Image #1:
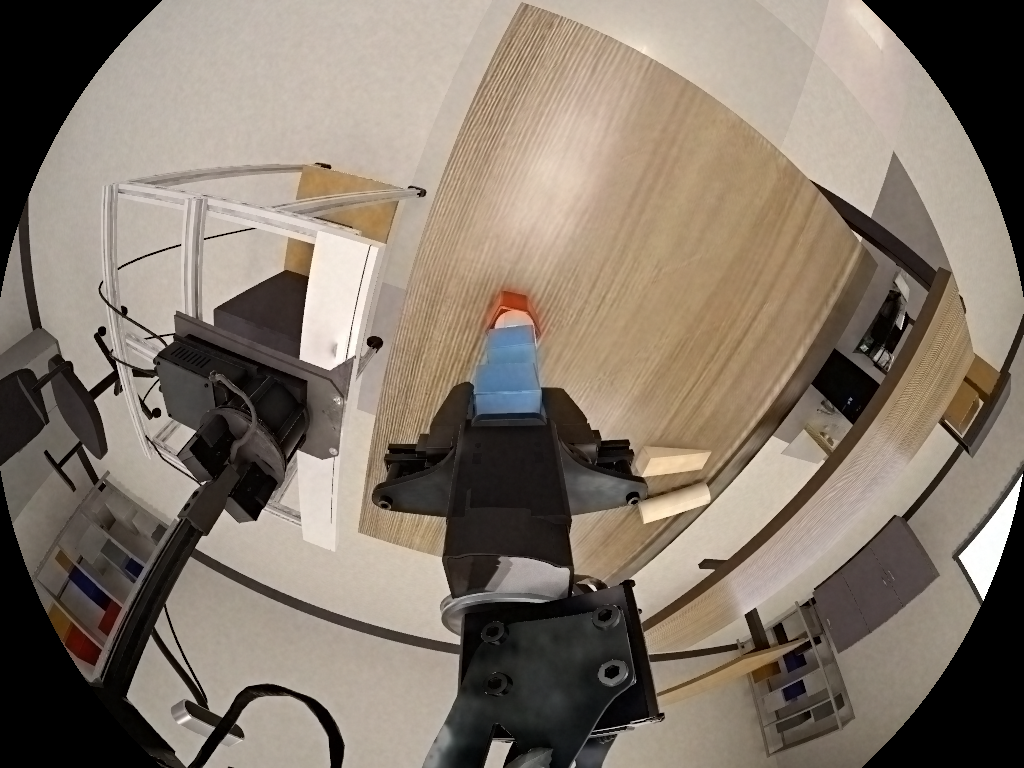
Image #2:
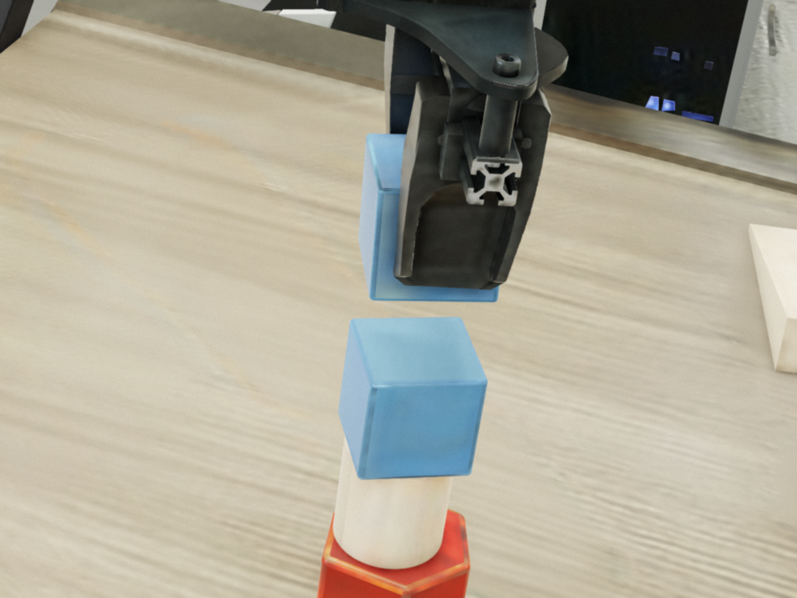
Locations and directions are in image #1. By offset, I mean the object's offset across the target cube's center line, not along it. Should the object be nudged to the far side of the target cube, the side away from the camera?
Yes
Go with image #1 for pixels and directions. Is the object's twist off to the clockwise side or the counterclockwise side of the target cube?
clockwise
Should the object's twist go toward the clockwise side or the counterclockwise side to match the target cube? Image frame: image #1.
counterclockwise
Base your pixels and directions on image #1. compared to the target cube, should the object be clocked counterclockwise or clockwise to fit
counterclockwise
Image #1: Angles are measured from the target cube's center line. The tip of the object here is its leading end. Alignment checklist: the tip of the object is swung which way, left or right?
left
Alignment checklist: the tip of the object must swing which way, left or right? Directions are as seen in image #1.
right
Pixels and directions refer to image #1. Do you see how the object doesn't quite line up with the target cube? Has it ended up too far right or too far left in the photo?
It's ended up too far left.
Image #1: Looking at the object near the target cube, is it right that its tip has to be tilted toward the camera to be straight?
Yes
